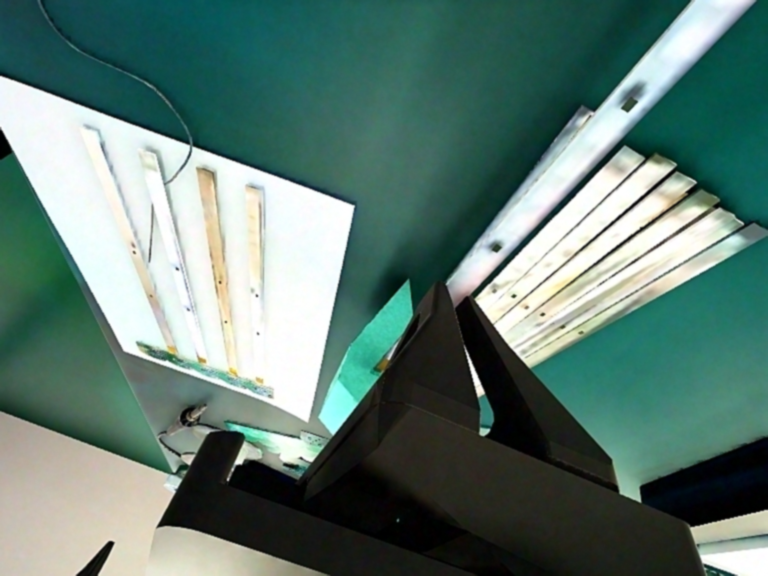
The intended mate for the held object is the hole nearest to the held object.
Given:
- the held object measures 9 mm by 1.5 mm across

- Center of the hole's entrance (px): (380, 374)
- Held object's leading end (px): (381, 372)
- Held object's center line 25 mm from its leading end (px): (403, 347)
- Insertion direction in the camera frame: [-0.29, 0.57, 0.77]
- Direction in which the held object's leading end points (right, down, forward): [-0.39, 0.56, 0.73]
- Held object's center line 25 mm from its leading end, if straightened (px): (398, 347)
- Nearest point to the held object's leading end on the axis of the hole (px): (381, 372)
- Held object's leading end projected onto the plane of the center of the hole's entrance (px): (380, 374)

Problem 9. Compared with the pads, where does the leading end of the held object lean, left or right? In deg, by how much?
0°

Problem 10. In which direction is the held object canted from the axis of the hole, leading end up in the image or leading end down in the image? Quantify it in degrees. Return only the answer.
1° down

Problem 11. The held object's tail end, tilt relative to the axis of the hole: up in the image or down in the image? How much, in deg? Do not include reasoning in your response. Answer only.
1° up

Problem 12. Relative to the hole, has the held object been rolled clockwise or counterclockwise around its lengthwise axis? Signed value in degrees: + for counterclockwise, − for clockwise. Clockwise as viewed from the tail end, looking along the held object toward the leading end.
+2
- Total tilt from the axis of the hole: 6°
